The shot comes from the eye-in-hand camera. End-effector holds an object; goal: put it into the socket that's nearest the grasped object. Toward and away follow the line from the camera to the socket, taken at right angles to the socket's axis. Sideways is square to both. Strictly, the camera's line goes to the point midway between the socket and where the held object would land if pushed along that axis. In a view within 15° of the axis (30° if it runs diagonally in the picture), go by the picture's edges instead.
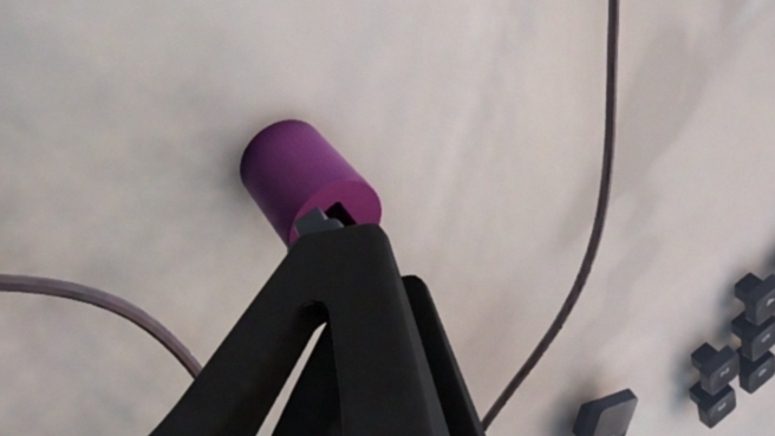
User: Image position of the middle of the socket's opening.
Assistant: (336, 226)

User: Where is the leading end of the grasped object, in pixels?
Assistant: (316, 227)

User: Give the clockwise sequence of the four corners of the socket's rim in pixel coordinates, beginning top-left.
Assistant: (311, 222), (338, 199), (361, 228), (335, 251)

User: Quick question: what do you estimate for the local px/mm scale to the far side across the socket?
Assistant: 3.7

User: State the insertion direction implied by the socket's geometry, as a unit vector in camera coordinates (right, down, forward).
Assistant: [-0.44, -0.40, 0.81]

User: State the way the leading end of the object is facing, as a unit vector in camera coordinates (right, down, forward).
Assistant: [-0.31, -0.49, 0.81]

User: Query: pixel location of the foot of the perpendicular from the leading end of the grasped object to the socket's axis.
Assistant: (352, 244)

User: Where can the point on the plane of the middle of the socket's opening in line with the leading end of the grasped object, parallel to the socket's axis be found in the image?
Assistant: (301, 209)

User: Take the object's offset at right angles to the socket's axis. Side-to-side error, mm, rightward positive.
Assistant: -3.1 mm

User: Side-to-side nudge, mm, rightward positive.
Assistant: 3.1 mm

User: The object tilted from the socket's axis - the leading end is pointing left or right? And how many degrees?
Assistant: 9.3° right

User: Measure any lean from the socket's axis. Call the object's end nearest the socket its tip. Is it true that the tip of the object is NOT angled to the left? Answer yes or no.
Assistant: yes

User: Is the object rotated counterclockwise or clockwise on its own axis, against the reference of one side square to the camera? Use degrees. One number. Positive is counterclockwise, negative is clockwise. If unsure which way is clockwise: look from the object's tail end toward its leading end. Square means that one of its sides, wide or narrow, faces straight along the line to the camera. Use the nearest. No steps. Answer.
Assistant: 11.9

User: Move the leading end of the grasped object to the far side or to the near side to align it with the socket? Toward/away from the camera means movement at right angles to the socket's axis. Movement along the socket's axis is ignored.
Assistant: far side

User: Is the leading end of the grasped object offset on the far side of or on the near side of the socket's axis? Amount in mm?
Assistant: 9.1 mm to the near side
